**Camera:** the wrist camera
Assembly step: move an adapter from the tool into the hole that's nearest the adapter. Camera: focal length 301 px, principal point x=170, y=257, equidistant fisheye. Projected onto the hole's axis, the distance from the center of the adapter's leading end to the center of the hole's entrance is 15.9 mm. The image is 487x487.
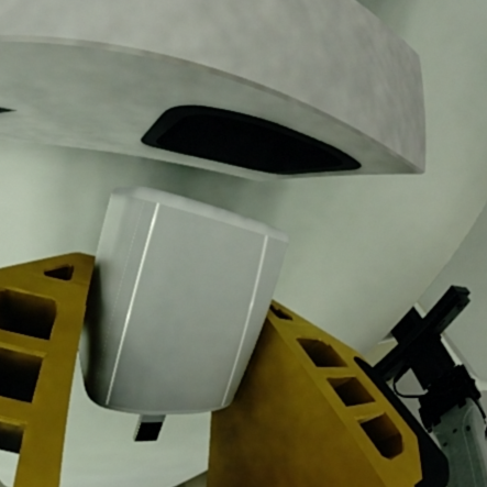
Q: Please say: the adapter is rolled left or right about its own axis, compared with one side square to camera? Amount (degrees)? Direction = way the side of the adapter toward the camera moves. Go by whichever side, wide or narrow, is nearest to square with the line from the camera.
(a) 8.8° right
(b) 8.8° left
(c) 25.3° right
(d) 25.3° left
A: c
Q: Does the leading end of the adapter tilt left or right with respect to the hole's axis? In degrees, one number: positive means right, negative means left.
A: 7.0
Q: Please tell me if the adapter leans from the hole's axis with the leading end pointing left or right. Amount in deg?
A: 7.0° right
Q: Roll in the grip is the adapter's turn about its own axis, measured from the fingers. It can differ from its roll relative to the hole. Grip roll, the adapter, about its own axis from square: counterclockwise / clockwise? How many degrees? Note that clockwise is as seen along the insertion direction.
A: 5.8° clockwise
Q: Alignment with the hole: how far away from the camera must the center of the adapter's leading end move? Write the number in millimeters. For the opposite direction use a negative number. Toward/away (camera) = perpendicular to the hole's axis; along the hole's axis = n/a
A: 6.8
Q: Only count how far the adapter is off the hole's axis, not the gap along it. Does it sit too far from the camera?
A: No.
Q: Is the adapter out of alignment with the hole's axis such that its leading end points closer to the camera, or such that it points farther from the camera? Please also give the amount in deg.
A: 1.3° farther
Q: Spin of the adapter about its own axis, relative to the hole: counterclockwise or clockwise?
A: Clockwise
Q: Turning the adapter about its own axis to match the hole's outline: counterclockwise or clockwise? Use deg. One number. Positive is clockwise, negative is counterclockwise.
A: -4.9
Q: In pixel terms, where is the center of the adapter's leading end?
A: x=199, y=206
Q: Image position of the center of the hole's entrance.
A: x=245, y=149
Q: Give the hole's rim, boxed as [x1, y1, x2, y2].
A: [157, 115, 342, 171]
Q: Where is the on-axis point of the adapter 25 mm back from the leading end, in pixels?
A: x=169, y=311
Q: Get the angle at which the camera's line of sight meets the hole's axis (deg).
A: 75.9
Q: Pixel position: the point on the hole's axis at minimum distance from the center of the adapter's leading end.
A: x=237, y=213
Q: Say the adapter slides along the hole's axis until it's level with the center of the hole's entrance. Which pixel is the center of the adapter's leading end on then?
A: x=208, y=137
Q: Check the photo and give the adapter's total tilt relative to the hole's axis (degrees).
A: 7.1
